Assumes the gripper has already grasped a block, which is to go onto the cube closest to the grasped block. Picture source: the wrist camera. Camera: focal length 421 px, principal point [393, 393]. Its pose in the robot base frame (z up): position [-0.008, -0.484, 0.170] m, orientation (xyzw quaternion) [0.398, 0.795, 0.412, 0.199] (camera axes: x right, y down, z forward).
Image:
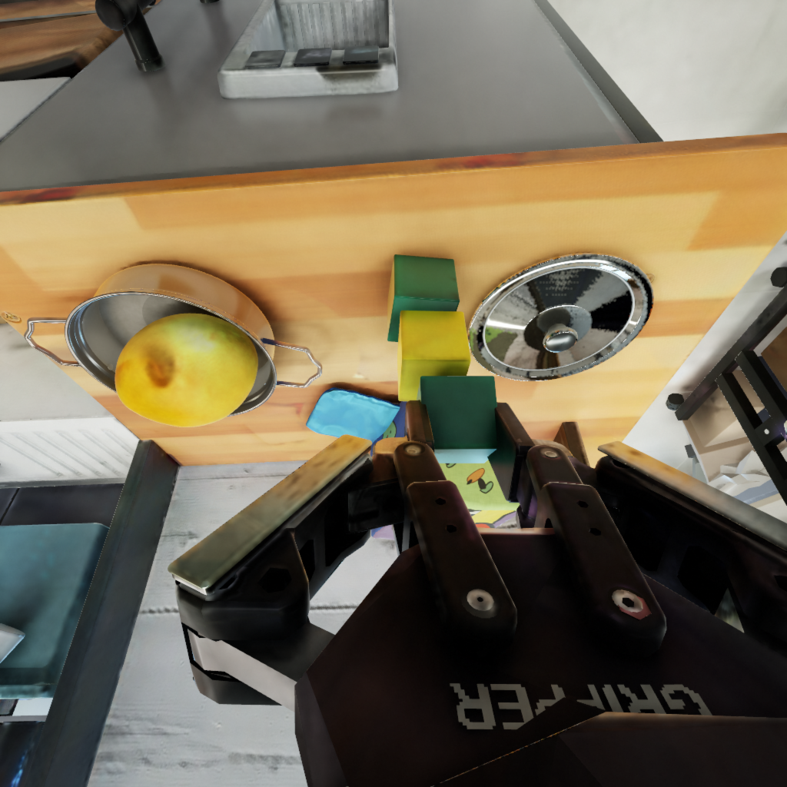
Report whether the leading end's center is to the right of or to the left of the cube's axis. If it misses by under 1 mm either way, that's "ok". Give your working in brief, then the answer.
Leading end at [452, 388], cube at [432, 382]
Gap along the axis ≈ 6.3 mm
Pushed straight on, it lands at [451, 376]
Its miss has a component of 18.7 px to the right
Scale that way ≈ 2.32 px/mm
Offset = 18.7 / 2.32 = 8.1 mm
So: Right
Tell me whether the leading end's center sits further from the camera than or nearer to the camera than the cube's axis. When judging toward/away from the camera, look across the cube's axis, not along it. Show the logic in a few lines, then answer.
Leading end at [452, 388], cube at [432, 382]
Gap along the axis ≈ 6.3 mm
Pushed straight on, it lands at [451, 376]
Its miss has a component of 4.1 px nearer to the camera
Scale that way ≈ 1.38 px/mm
Offset = 4.1 / 1.38 = 3.0 mm
So: Nearer
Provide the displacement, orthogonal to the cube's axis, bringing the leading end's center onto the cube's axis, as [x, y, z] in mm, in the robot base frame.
[7.8, -3.5, 0.0]
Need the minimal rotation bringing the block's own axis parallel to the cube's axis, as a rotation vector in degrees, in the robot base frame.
[9, -12, 0]
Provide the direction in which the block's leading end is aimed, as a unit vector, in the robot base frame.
[-0.22, -0.15, -0.96]
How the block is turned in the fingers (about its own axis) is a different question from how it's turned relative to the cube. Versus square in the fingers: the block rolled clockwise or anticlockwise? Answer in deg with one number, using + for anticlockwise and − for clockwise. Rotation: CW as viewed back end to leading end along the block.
+2
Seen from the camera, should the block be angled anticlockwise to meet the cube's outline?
No
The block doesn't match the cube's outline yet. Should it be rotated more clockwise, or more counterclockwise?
It should be rotated more clockwise.
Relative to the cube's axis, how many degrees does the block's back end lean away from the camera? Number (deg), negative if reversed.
+15
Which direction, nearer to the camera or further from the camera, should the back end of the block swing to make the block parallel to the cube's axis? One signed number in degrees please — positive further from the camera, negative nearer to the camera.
-15
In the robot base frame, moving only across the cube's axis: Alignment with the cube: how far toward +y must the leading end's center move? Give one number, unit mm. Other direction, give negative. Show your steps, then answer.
Move to the right ≈ -8.1 mm, along [-0.72, 0.70, 0.00]
Move further from the camera ≈ 3.0 mm, along [0.70, 0.72, 0.00]
y: -8.1 × 0.7 + 3.0 × 0.72 = -3.5 mm
So: -3.5
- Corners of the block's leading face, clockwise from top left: [420, 375], [494, 375], [479, 399], [415, 399]
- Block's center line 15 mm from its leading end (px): [454, 422]
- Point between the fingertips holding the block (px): [455, 419]
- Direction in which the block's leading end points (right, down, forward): [0.00, -0.94, 0.34]
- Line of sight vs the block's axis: 69 degrees
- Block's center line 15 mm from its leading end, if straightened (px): [455, 418]
